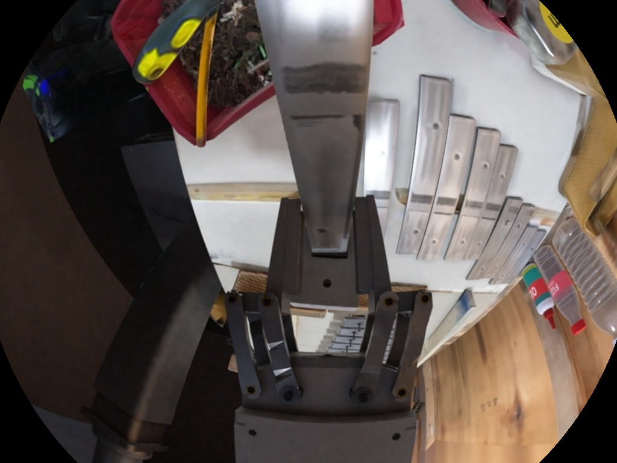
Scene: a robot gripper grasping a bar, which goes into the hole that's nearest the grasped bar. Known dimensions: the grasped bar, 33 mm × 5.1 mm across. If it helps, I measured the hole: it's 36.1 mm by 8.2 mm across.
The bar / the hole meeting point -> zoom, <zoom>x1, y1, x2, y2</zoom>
<zoom>280, 180, 380, 280</zoom>
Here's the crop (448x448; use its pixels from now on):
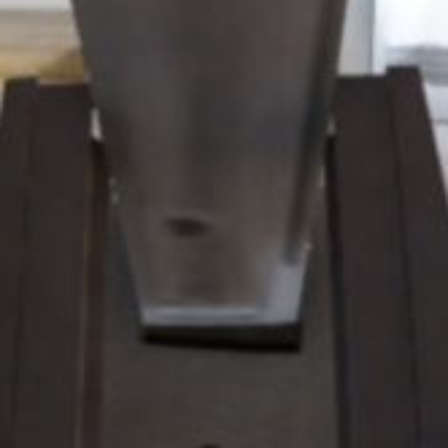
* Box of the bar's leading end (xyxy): [142, 299, 296, 324]
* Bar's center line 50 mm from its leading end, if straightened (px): (216, 210)
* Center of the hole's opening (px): (220, 333)
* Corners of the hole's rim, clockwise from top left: (139, 310), (304, 320), (302, 356), (135, 345)
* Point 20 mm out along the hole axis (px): (219, 300)
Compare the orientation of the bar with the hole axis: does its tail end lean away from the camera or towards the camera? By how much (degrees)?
0 degrees
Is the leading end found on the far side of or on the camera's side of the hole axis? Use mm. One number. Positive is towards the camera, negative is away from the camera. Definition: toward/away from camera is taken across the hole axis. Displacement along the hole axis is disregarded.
-3.5
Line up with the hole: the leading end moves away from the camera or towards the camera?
Towards
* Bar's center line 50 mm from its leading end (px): (216, 208)
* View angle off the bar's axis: 20 degrees
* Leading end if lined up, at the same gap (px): (220, 327)
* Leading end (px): (219, 312)
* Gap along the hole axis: 3.6 mm
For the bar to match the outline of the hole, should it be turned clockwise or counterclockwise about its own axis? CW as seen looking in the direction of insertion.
Clockwise
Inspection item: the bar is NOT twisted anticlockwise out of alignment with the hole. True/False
False
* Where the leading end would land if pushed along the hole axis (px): (219, 317)
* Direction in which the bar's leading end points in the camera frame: [0.09, 0.42, 0.90]
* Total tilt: 0 degrees
